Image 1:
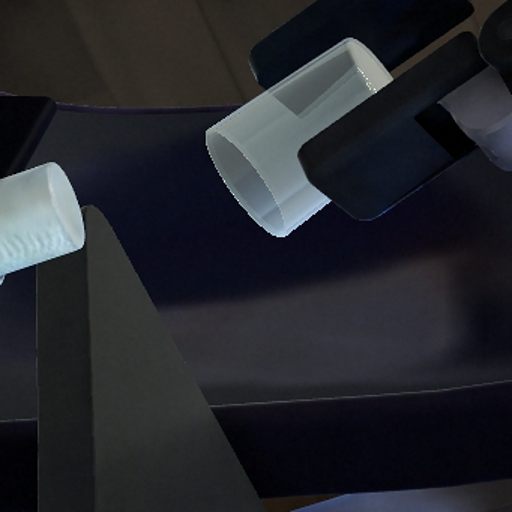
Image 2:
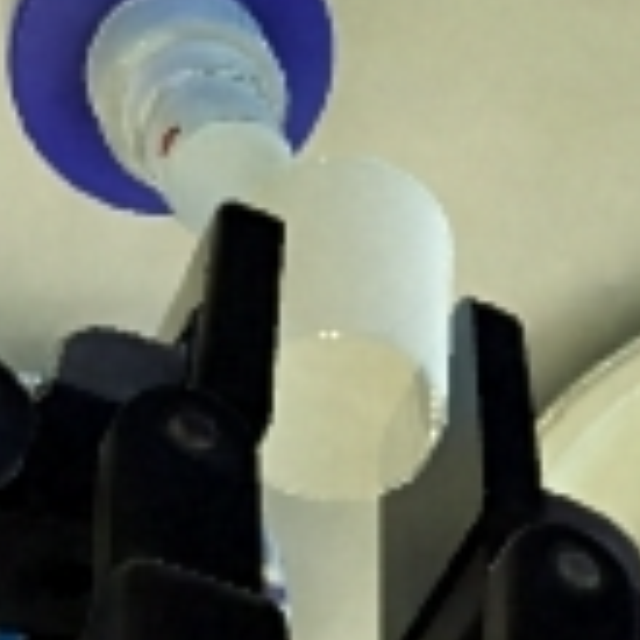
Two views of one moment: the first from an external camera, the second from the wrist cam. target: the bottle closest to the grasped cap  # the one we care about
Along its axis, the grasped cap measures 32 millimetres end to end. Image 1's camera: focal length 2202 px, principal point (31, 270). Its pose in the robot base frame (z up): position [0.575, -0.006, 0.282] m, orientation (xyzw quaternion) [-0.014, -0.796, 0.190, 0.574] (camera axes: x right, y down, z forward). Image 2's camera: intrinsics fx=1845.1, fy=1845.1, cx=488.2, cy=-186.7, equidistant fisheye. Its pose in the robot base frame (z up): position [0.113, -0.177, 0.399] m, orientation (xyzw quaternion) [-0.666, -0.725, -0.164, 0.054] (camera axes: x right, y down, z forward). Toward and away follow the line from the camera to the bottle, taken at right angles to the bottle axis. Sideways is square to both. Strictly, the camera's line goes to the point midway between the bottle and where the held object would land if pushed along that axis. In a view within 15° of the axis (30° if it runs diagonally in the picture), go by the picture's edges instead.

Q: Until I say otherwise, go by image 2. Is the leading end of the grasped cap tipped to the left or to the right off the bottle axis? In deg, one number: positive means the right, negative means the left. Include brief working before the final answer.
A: Leading end at (341, 249)
30 mm back along its center line: (335, 411)
If it were straight, that would be at (411, 367)
The difference has a component of 87.9 px to the left
At about 10.31 px/mm, that's 87.9 / 10.31 = 8.5 mm
Its back end leans asin(8.5 / 30) = 16° that way, so its leading end points to the right
Answer: 16

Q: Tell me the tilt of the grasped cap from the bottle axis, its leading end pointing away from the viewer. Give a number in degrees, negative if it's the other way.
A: -2
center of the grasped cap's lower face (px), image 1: (245, 183)
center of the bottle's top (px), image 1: (68, 204)
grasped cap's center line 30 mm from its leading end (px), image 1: (377, 89)
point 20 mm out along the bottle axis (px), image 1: (167, 169)
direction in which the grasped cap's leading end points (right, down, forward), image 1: [-0.76, 0.55, 0.35]
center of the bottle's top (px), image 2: (232, 182)
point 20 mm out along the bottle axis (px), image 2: (261, 242)
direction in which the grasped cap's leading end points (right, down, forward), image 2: [-0.05, -0.32, 0.95]
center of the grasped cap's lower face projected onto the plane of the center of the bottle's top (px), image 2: (283, 150)
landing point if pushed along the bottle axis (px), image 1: (84, 240)

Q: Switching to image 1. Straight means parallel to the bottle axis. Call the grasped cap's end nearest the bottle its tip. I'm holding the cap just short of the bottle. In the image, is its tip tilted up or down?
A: Down
